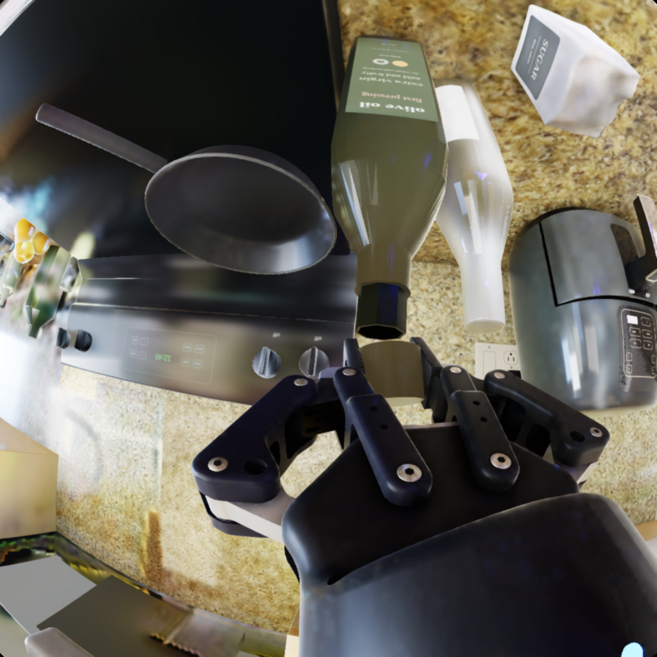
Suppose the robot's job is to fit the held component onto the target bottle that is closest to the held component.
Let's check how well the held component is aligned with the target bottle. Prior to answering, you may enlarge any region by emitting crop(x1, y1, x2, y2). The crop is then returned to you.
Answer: crop(320, 300, 480, 460)
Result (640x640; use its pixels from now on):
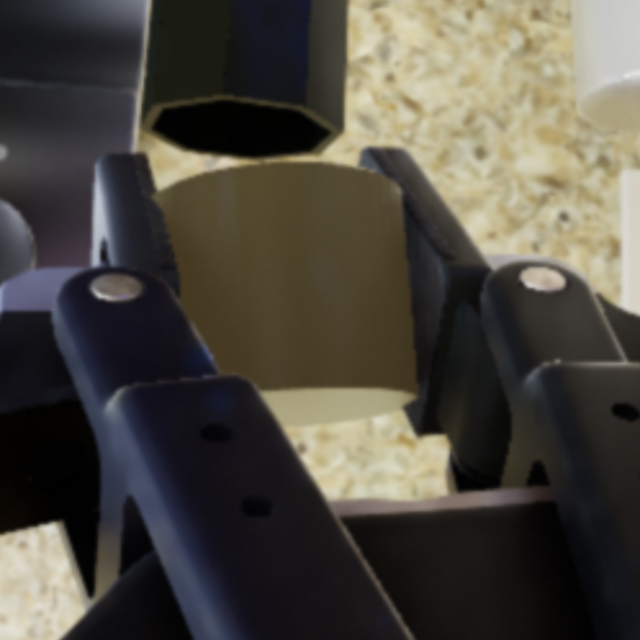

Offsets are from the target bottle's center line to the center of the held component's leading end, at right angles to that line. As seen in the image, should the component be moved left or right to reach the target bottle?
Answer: Left

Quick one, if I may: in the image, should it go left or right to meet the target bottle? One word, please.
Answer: left

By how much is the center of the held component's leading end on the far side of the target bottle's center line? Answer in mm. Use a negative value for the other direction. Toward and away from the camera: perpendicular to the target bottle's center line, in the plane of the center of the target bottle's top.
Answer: -5.3

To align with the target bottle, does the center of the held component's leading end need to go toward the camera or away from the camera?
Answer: Away

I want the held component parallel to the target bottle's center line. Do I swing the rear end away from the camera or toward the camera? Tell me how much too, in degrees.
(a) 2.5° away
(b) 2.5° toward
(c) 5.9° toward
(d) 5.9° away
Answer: a

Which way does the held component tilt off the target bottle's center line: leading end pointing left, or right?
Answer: Left
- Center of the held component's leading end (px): (271, 203)
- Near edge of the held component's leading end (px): (275, 159)
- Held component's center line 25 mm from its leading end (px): (283, 406)
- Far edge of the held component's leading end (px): (267, 238)
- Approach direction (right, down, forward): [0.12, -0.94, 0.31]
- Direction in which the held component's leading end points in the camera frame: [-0.01, -0.93, 0.37]
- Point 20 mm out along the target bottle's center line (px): (227, 283)
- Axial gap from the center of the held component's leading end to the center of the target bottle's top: 10.7 mm
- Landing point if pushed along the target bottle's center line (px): (276, 120)
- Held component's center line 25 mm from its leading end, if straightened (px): (254, 407)
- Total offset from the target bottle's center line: 7.0 mm
